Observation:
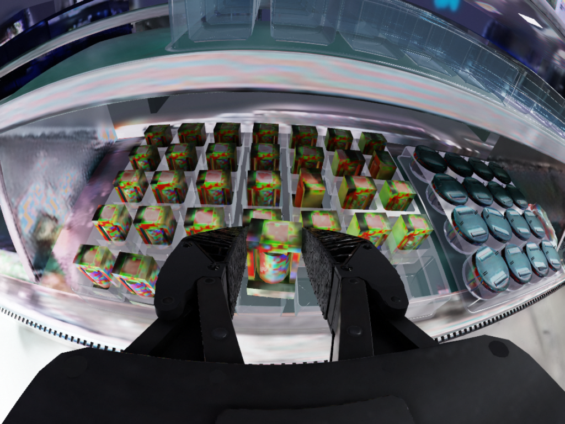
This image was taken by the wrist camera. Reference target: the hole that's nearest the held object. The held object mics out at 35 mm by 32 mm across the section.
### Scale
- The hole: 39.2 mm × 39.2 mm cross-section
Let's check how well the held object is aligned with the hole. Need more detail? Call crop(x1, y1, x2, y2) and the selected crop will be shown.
crop(190, 210, 330, 350)
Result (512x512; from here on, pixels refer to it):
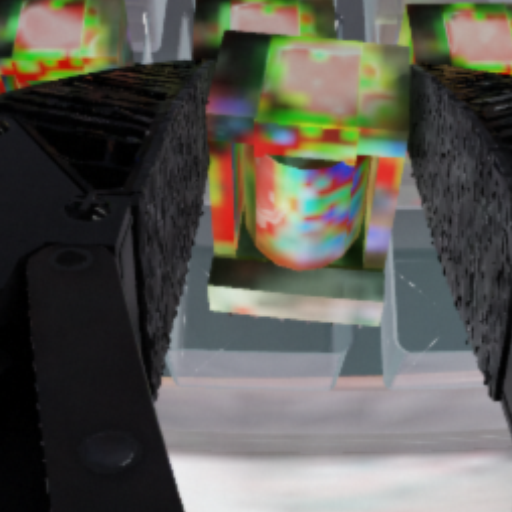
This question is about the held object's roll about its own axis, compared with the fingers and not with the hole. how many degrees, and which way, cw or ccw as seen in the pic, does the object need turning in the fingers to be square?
5.8° ccw
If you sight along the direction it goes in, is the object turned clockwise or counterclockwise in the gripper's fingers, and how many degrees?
Clockwise, 5.8 degrees
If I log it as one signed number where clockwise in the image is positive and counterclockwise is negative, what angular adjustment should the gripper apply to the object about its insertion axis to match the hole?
-5.6°
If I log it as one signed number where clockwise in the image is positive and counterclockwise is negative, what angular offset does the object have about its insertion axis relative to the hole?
5.6°
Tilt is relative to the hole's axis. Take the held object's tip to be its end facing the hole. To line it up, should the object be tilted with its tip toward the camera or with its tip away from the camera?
Tilt it 9.0° with its tip away from the camera.
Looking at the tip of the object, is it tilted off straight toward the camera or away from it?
Toward
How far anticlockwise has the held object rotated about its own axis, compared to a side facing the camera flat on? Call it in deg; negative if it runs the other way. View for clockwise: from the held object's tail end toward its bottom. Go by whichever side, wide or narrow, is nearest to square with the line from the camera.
-2.5
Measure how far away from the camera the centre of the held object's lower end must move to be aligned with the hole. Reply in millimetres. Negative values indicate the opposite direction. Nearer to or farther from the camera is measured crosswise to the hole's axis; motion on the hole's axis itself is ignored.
+0.4
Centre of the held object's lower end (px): (301, 258)
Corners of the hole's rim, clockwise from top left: (166, 174), (349, 180), (355, 353), (151, 348)
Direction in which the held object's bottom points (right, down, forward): [-0.06, 0.76, 0.64]
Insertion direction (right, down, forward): [-0.08, 0.65, 0.75]
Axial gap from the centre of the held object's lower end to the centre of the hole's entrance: 3.8 mm
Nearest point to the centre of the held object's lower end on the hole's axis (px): (255, 253)
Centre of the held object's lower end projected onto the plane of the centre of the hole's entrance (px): (300, 265)
